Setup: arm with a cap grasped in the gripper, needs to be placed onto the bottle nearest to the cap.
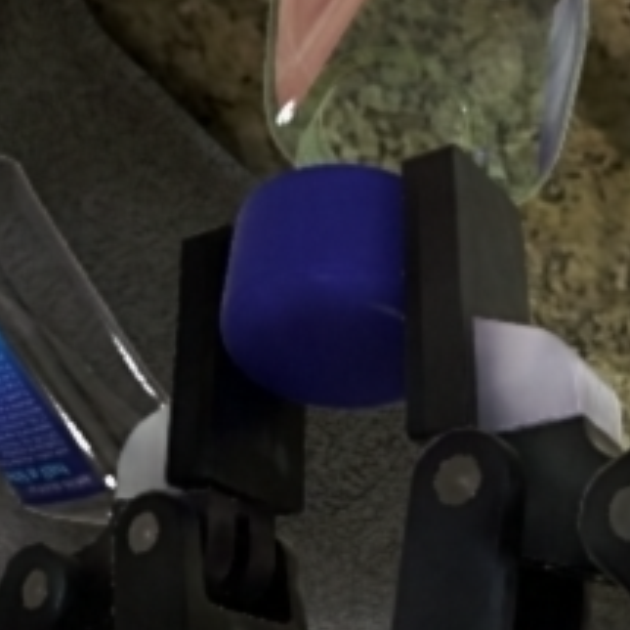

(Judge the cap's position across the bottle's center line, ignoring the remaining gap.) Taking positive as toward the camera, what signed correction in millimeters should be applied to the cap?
-1.9 mm

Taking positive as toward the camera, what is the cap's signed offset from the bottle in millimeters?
+1.9 mm

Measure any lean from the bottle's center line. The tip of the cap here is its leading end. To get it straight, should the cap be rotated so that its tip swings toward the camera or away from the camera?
Away from the camera

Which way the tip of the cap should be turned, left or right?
It should be turned to the right.

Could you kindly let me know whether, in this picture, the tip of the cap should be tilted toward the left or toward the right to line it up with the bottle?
The tip should be tilted toward the right.

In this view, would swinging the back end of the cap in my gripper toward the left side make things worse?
No
